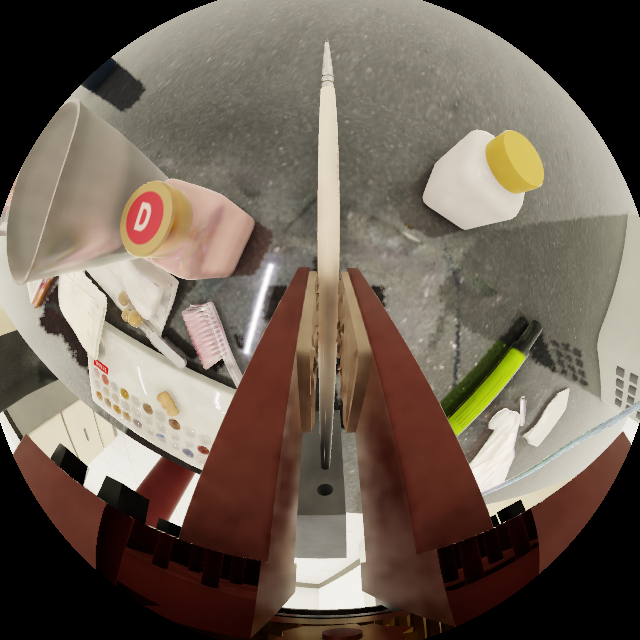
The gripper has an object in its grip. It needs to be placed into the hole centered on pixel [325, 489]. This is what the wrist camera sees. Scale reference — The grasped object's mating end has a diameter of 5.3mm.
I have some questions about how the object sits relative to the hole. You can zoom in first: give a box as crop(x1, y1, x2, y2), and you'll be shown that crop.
crop(260, 400, 380, 520)
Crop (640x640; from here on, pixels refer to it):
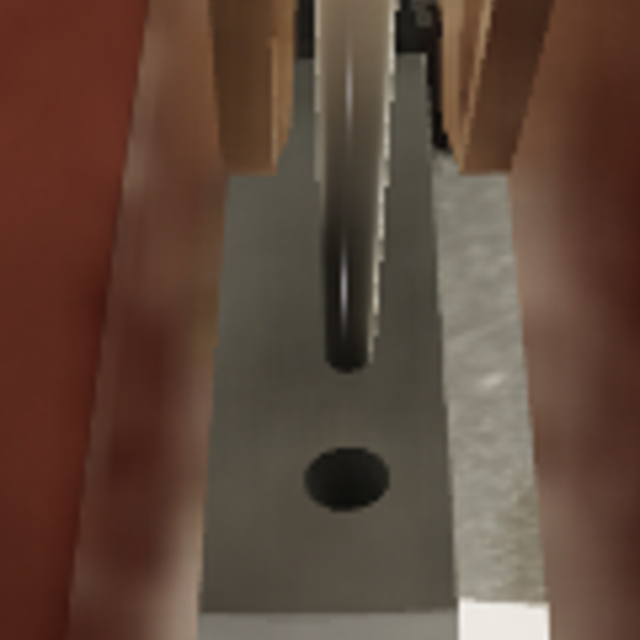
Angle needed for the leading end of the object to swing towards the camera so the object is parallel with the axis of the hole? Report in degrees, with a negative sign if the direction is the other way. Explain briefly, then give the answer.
If it were straight, the object would be seen about 42° from end-on
It's seen about 39° from end-on
Its back end leans 42 - 39 = 3° closer to the camera, so its leading end points farther from the camera
Answer: +3
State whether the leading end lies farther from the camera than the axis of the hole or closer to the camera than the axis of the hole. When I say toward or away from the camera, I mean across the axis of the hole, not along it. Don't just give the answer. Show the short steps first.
Leading end at (347, 363), hole at (346, 478)
Gap along the axis ≈ 4.7 mm
Pushed straight in, it lands at (351, 397)
Its miss has a component of 80.0 px farther from the camera
Scale that way ≈ 8.76 px/mm
Offset = 80.0 / 8.76 = 9.1 mm
Answer: Farther
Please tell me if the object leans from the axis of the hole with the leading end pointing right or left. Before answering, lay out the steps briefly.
Leading end at (347, 363)
30 mm back along its center line: (353, 98)
If it were straight, that would be at (317, 88)
The difference has a component of 35.0 px right
At about 14.23 px/mm, that's 35.0 / 14.23 = 2.5 mm
Its back end leans asin(2.5 / 30) = 5° that way, so its leading end points left
Answer: Left
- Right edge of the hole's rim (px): (389, 473)
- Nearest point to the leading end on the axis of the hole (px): (342, 445)
